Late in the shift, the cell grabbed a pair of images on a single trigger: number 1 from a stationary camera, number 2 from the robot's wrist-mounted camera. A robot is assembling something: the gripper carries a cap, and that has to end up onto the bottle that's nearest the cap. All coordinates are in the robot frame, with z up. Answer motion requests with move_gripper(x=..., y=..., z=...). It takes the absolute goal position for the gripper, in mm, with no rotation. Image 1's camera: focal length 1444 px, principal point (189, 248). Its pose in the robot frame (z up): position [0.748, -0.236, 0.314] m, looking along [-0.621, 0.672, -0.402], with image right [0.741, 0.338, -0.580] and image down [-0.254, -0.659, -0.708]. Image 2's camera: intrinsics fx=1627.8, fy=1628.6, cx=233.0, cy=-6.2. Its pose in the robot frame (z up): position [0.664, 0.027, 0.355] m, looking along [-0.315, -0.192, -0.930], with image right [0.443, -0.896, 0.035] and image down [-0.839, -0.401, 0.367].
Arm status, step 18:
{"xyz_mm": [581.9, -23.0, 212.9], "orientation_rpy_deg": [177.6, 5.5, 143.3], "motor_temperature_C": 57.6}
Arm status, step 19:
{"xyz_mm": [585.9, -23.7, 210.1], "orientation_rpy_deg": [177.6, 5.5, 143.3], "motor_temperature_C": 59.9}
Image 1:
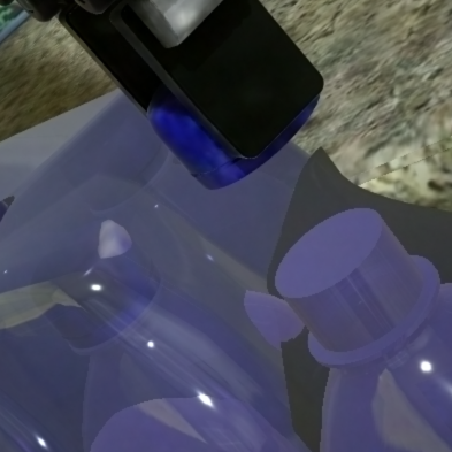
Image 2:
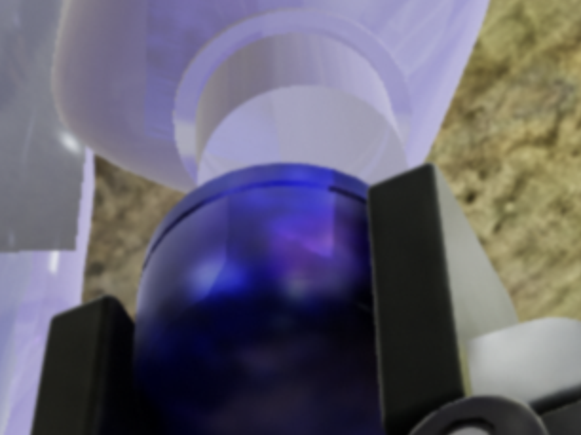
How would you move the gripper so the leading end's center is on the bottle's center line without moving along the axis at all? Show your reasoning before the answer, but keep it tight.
Now at [585.9, -23.7, 210.1]
Move by [-0.7, -4.8, 0.0]
x: 585.9 - 0.7 = 585.2
y: -23.7 - 4.8 = -28.5
z: 210.1 + 0.0 = 210.1
Answer: move_gripper(x=585.2, y=-28.5, z=210.1)
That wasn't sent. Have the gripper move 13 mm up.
move_gripper(x=585.9, y=-23.7, z=223.1)
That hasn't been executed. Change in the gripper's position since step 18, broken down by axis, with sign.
[4.0, -0.7, -2.8]
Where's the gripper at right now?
[585.9, -23.7, 210.1]
